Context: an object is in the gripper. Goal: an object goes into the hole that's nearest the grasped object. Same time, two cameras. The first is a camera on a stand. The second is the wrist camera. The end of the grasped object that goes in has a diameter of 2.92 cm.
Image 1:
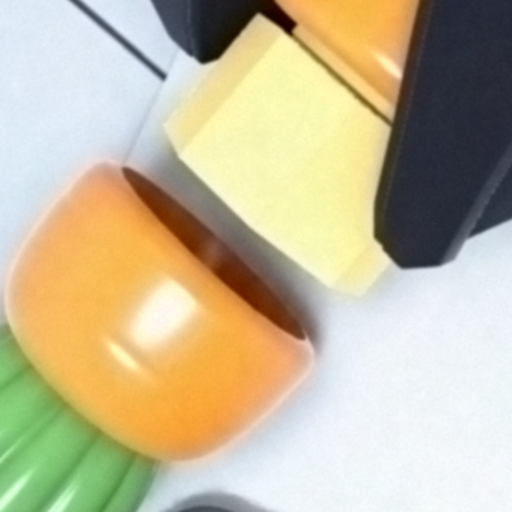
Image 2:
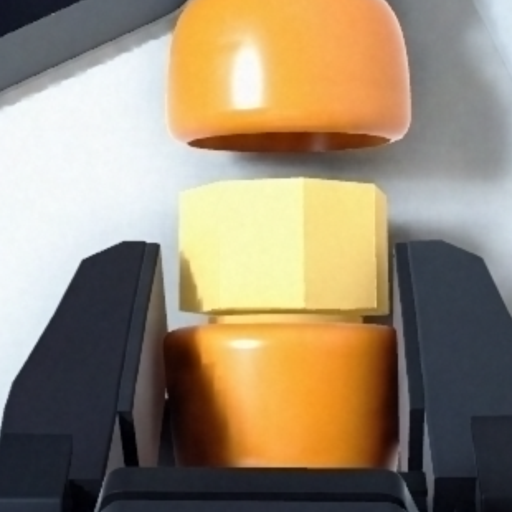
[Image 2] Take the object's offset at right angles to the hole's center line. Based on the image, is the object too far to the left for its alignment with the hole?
Yes

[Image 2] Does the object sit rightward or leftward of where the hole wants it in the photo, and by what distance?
Leftward, 0.7 mm

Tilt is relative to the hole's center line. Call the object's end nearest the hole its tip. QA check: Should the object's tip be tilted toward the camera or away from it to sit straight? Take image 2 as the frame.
The tip should be tilted 5° toward the camera.
